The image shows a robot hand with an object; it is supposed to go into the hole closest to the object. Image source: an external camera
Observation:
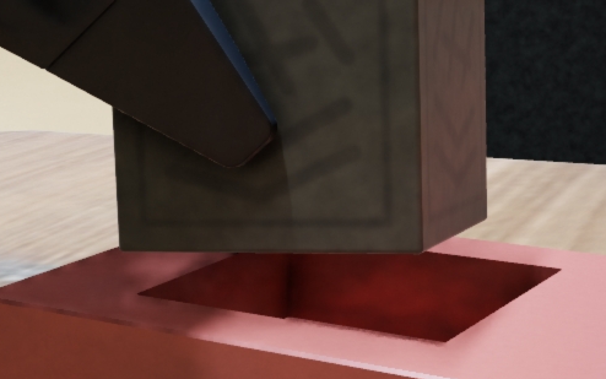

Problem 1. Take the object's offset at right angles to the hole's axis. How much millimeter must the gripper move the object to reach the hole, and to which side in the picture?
8.1 mm to the right
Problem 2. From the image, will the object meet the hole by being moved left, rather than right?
No
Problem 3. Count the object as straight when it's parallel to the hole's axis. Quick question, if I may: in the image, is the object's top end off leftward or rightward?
It is off 2° leftward.
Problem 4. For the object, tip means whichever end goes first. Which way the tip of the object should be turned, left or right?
It should be turned to the left.
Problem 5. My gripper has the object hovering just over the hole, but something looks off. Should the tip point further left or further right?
Further left.
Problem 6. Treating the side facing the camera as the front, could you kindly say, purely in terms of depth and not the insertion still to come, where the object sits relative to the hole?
Behind it
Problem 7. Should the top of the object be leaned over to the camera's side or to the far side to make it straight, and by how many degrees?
To the camera's side, 7 degrees.
